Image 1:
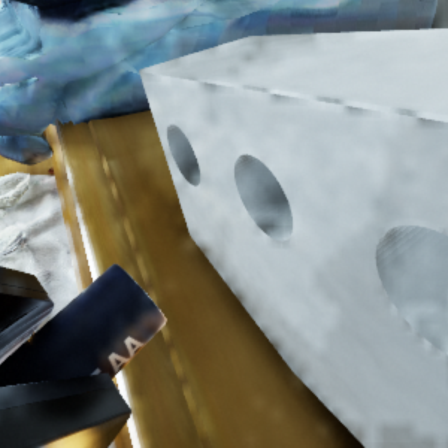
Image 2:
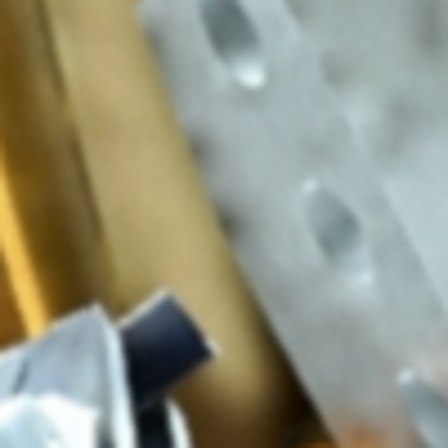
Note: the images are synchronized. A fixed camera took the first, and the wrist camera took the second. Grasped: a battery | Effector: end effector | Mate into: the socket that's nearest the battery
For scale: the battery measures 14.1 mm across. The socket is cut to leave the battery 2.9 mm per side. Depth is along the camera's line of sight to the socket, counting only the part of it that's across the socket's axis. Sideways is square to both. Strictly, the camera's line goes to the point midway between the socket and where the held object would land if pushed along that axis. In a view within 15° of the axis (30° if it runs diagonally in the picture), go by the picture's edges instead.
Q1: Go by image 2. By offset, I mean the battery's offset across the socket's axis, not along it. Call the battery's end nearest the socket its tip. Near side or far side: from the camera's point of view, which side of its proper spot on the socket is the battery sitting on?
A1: Far side
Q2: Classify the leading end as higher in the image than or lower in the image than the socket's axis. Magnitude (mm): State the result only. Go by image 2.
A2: lower, 0.3 mm
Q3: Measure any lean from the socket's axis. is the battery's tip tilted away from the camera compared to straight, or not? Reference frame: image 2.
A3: no
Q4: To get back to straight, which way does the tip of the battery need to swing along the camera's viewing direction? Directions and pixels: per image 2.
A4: Away from the camera
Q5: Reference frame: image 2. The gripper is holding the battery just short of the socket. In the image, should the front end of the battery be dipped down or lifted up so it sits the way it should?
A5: down
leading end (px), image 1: [142, 290]
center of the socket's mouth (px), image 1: [261, 198]
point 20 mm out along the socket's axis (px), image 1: [177, 243]
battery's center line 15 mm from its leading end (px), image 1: [69, 360]
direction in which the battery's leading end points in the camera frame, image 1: [0.67, -0.59, 0.46]
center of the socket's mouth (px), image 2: [336, 232]
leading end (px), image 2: [194, 320]
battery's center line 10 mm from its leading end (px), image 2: [147, 355]
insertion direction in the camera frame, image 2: [0.82, -0.45, 0.35]
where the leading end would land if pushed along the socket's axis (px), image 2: [328, 239]
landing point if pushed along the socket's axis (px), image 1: [268, 218]
